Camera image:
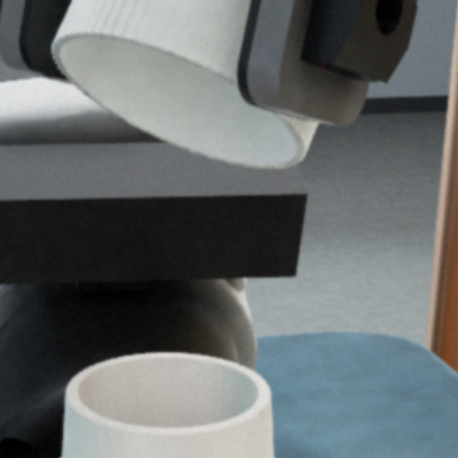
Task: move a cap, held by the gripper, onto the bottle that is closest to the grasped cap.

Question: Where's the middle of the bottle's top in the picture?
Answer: (168,388)
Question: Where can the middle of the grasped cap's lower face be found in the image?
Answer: (176,106)
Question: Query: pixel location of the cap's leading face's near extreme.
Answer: (205,67)
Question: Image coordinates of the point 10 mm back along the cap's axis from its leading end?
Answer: (202,46)
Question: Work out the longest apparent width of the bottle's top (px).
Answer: 207
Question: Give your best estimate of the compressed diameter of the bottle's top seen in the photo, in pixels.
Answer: 79
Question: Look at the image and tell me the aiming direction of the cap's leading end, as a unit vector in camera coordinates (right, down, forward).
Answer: [-0.39, 0.91, -0.10]
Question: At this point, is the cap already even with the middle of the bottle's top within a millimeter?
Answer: No
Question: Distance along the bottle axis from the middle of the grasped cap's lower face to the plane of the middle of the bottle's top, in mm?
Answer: 45 mm
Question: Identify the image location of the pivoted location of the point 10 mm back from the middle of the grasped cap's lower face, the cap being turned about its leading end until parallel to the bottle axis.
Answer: (177,37)
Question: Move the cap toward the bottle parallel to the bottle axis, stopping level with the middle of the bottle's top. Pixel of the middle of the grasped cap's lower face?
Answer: (174,385)
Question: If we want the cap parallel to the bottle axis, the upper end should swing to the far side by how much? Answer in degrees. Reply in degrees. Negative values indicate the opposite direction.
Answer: -28
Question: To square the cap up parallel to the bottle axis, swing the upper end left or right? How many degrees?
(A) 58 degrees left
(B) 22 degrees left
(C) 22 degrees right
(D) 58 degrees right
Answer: B
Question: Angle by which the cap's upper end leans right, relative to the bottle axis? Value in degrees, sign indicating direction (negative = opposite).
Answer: 22
